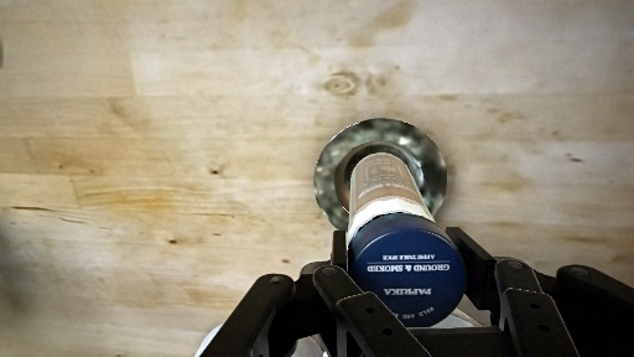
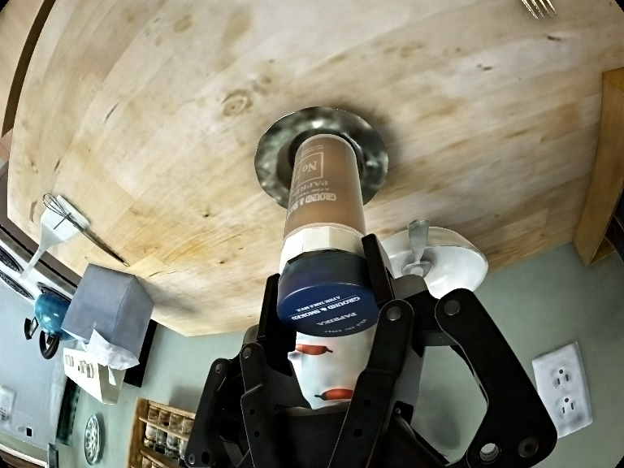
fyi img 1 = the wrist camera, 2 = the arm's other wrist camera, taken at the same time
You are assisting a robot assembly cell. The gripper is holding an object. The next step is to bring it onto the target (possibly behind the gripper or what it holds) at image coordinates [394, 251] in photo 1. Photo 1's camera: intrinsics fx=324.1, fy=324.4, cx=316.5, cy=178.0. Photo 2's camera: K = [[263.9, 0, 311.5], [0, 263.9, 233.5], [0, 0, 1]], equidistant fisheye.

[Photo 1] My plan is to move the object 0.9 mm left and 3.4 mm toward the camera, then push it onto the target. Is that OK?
Not yet. Tilt the object's back end 5.0° left and 3.3° away from the camera, pivoting on its leading end. Then make that move, and slide it straight on.
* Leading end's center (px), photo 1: (399, 264)
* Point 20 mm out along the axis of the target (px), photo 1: (400, 276)
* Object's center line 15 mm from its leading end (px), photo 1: (407, 281)
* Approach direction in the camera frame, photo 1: [0.10, -0.33, 0.94]
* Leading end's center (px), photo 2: (331, 287)
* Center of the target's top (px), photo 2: (325, 275)
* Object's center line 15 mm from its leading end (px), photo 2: (332, 313)
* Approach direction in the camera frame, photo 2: [0.04, -0.76, 0.65]
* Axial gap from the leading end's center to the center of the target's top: 5.9 mm
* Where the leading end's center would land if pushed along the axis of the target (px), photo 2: (331, 277)
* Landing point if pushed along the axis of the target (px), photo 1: (398, 257)
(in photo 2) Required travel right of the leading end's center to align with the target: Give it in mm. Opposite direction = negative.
-3.0
